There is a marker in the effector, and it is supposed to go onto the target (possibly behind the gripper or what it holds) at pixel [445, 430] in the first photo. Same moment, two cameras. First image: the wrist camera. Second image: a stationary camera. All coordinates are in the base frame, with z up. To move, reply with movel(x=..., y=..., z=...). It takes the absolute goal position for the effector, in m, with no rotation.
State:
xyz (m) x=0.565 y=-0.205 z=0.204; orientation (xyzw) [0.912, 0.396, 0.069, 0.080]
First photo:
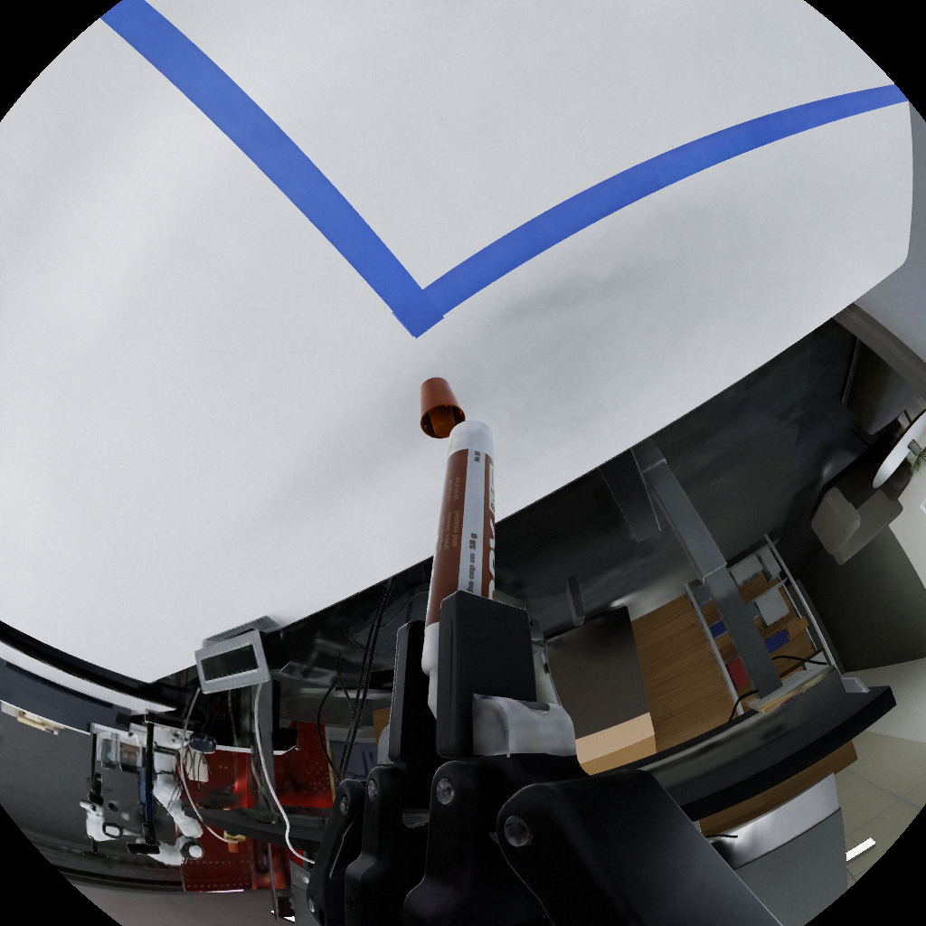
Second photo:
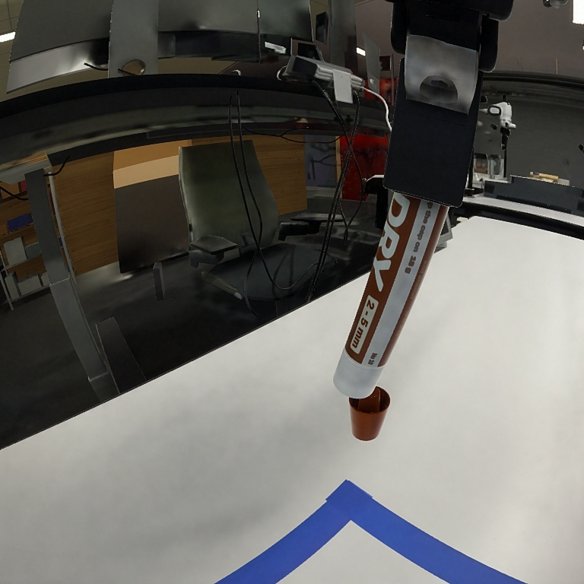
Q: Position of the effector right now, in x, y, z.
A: x=0.565 y=-0.205 z=0.204
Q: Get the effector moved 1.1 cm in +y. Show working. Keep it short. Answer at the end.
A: Now at x=0.565 y=-0.205 z=0.204
Move by x=0.000 y=0.011 z=0.000
x: 0.565 + 0.000 = 0.565
y: -0.205 + 0.011 = -0.194
z: 0.204 + 0.000 = 0.204
So: movel(x=0.565, y=-0.194, z=0.204)
